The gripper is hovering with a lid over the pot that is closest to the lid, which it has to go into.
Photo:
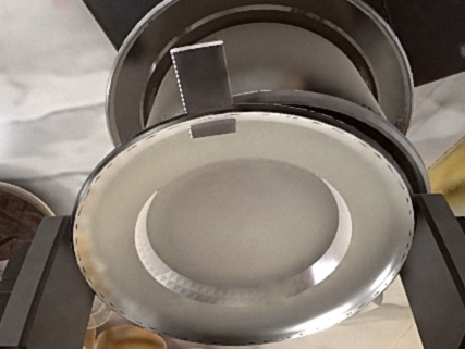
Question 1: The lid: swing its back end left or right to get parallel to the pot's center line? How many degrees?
left, 0.4°
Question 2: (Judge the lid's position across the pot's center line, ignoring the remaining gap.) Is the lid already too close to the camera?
Yes
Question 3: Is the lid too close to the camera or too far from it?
Too close
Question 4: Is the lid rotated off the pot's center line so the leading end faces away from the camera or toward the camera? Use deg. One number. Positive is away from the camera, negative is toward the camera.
-0.6
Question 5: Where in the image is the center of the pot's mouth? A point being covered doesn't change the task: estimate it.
(274, 237)
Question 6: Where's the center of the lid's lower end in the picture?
(242, 224)
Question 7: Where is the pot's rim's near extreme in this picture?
(268, 105)
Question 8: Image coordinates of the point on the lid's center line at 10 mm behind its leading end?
(244, 259)
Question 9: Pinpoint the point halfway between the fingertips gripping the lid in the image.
(243, 232)
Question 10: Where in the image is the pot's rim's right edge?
(421, 226)
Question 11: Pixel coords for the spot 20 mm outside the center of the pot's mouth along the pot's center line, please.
(282, 308)
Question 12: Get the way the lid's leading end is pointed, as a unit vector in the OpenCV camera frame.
[-0.04, -0.76, 0.65]
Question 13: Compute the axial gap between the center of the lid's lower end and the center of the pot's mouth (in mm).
1 mm
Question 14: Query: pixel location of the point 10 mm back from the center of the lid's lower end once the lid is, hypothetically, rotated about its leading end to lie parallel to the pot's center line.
(244, 258)
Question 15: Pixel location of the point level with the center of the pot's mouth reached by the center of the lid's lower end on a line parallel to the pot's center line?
(242, 221)
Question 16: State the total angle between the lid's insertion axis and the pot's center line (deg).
0.7°
